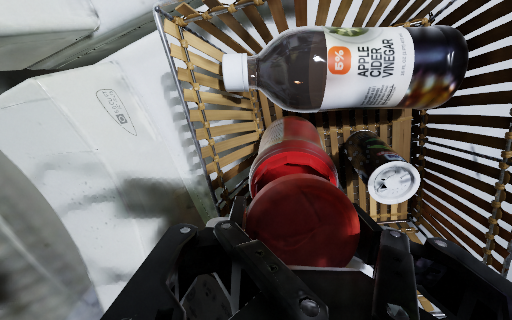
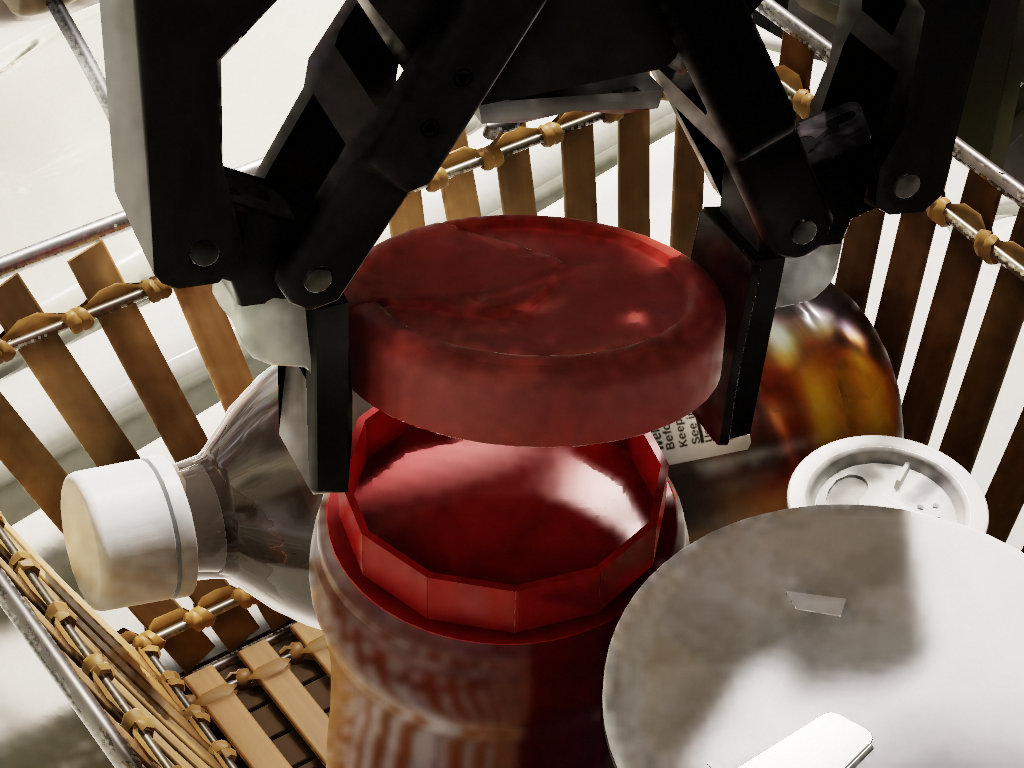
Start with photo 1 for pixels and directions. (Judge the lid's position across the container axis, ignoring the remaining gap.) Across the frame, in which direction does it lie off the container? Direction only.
right
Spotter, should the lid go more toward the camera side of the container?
Yes
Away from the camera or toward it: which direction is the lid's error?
Away from the camera.
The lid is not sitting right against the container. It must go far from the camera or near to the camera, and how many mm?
Near to the camera, by 2.0 mm.
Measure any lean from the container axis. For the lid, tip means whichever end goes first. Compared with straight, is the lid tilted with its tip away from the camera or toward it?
It's tilted with its tip away from the camera.
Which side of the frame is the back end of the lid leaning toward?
Right
